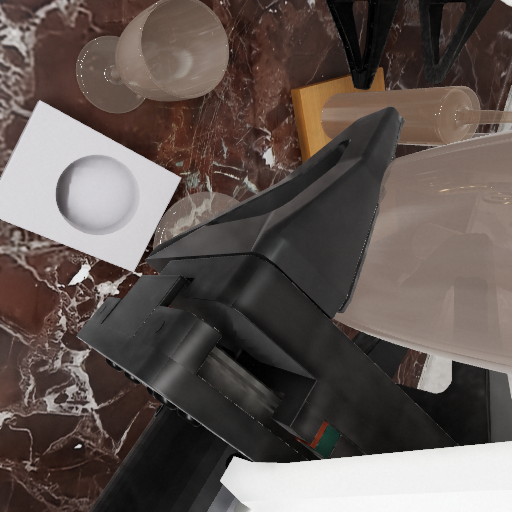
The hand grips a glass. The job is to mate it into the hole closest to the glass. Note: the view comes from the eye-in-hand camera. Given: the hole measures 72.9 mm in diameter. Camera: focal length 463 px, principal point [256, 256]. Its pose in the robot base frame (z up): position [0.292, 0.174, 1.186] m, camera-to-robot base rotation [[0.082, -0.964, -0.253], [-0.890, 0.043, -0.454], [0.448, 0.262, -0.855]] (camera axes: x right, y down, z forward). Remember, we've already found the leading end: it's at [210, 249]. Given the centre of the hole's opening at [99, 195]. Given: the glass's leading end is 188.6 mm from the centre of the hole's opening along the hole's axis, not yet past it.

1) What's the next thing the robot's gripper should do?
Tilt the glass's tail end 14° toward the bottom of the picture, pivoting on its leading end. Move the glass 33.9 mm left and 6.0 mm toward the top of the picture. Then push it straight in.
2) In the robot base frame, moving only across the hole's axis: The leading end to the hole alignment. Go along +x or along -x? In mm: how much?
2.8 mm +x
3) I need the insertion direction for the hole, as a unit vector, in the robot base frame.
[0.00, 0.00, -1.00]
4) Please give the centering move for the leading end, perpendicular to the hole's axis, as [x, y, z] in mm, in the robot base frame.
[2.8, 34.3, 0.0]
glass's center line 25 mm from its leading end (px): [226, 249]
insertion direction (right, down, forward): [-0.45, -0.26, 0.85]
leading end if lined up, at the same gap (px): [153, 247]
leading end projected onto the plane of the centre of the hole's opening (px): [137, 199]
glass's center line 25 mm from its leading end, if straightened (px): [226, 261]
